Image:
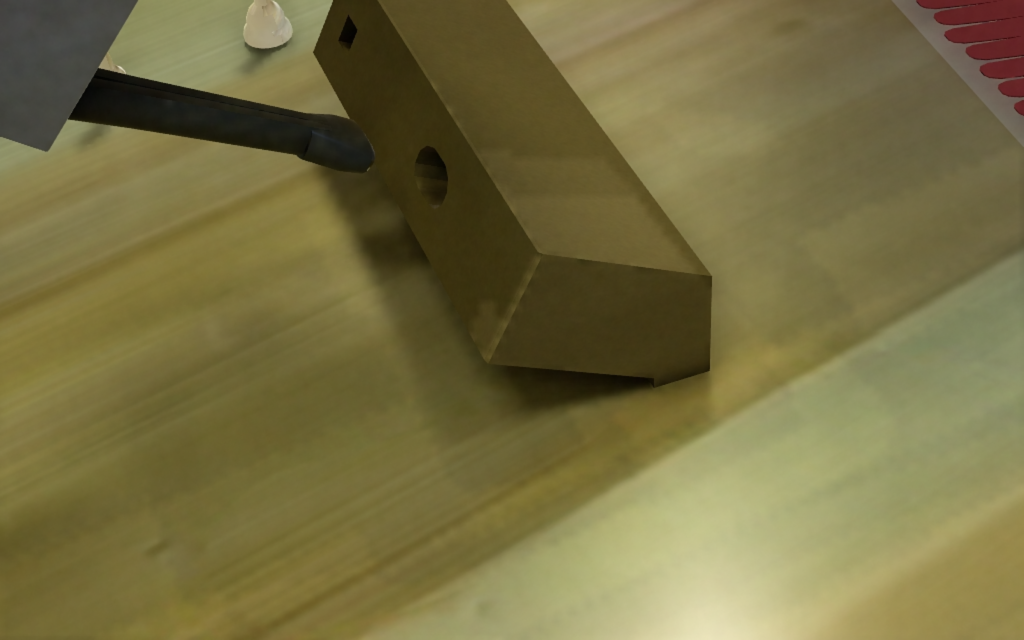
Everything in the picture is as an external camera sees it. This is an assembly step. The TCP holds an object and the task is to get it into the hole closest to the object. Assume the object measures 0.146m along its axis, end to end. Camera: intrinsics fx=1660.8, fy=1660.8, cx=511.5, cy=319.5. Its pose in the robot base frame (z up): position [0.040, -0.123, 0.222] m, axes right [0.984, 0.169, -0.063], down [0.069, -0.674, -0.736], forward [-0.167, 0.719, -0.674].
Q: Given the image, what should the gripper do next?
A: Shift the object 3.3 mm down in the image and 0.6 mm away from the camera. Then push it straight in.
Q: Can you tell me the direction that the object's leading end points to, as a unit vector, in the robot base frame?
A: [0.74, 0.46, -0.49]
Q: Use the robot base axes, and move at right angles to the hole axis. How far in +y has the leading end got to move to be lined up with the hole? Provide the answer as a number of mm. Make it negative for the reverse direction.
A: -1.7
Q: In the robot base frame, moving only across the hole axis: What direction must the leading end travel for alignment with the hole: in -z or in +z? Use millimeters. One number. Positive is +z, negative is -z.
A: -2.8
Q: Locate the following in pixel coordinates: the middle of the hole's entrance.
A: [431, 176]
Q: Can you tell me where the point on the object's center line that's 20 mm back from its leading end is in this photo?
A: [265, 129]
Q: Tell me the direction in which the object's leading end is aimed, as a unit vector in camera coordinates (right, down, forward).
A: [0.84, 0.10, 0.54]
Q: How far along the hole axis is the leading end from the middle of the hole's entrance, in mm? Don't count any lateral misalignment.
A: 14.9 mm
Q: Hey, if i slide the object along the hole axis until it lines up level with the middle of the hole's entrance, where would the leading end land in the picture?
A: [435, 159]
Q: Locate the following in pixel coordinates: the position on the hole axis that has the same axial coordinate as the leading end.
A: [360, 165]
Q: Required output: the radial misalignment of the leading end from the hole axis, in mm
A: 3.3
